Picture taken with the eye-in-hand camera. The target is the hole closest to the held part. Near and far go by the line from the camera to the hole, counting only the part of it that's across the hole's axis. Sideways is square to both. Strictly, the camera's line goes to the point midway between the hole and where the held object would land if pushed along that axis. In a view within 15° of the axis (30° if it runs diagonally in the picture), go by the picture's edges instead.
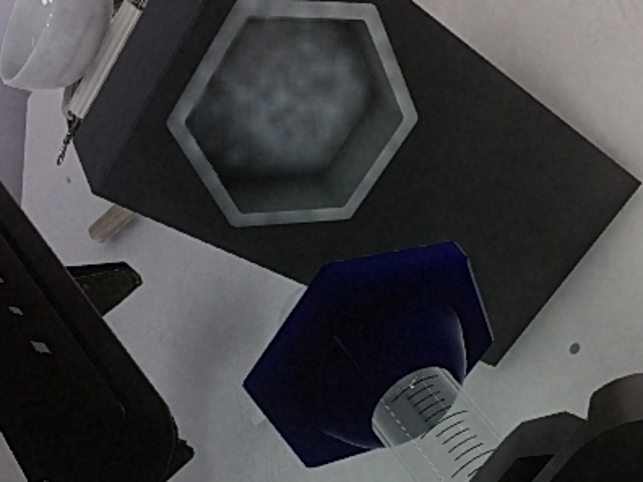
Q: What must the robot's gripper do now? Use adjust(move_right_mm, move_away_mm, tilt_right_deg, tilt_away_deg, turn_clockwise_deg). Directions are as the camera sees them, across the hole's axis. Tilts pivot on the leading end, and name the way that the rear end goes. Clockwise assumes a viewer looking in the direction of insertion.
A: adjust(19.6, -2.1, -3, -7, 0)
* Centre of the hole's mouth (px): (300, 120)
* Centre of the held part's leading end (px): (371, 352)
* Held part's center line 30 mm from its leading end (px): (447, 446)
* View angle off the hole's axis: 30 degrees
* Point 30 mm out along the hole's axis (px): (339, 168)
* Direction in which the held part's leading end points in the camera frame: [-0.53, -0.63, 0.57]
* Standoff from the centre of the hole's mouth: 89 mm
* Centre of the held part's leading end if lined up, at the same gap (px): (441, 291)
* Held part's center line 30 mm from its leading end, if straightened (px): (433, 443)
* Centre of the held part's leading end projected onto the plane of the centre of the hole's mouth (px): (248, 168)
